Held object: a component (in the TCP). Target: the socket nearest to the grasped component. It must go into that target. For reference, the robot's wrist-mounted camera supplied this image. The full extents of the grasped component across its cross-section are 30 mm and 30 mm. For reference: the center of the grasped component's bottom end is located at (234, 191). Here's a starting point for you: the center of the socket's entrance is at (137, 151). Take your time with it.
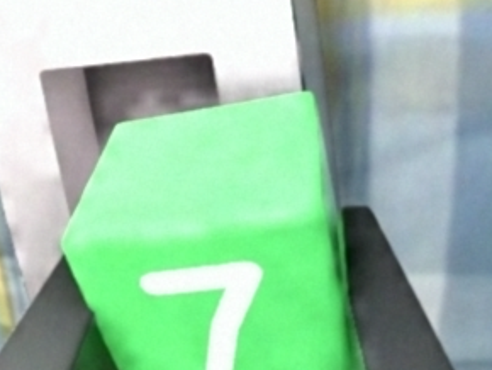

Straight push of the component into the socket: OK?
Not yet. Tilt the component's tail end 6.9 degrees left and 9.5 degrees up in the image, pivoting on its leading end. Twist it 3.1 degrees clockwise, as seen from its tail end. Move the component 18.5 mm left and 2.2 mm up in the image. Then guide it straight in.

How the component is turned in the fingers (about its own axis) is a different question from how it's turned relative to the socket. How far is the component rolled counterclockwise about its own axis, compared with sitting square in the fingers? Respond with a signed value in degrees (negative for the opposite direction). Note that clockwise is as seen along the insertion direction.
10.5
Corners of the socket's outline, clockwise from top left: (38, 70), (212, 51), (240, 230), (74, 234)
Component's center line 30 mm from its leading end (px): (216, 327)
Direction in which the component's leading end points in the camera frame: [0.07, -0.34, 0.94]
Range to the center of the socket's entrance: 11.6 cm
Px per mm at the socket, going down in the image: 5.5
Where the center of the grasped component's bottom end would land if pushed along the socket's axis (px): (243, 171)
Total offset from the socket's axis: 18.7 mm
